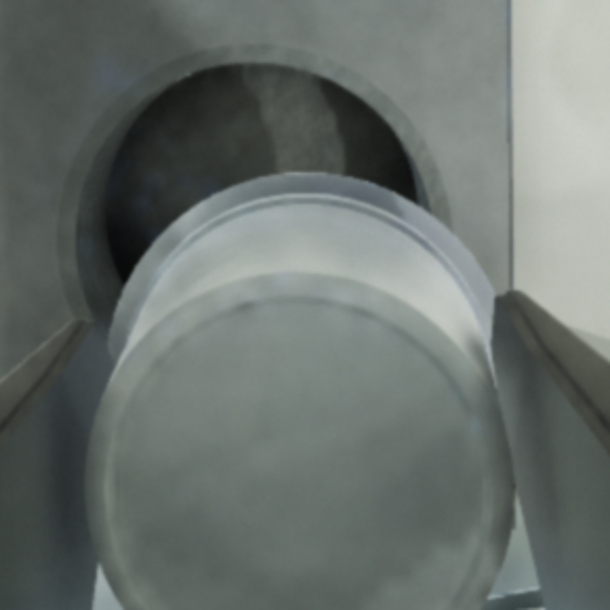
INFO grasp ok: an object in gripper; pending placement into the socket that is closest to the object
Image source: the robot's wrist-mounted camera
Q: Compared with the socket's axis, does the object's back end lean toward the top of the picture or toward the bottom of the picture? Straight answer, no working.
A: up

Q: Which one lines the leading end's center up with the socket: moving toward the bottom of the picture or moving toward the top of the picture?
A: up

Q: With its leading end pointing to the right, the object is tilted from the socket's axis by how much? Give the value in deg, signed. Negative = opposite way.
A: 1

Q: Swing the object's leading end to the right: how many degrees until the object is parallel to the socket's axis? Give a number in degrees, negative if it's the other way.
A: -1

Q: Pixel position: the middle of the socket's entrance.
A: (252, 242)

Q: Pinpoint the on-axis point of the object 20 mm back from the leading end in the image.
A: (303, 416)

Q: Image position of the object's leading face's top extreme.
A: (308, 172)

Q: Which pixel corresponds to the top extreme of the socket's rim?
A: (252, 62)

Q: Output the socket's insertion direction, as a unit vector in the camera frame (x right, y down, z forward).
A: [0.07, -0.05, 1.00]

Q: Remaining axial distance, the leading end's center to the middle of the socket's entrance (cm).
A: Can't tell exactly when looking along the axis: probably 2.30 to 4.30 cm. A side view would settle it.

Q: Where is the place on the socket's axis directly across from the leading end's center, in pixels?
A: (238, 295)

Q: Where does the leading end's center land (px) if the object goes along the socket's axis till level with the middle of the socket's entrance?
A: (308, 308)
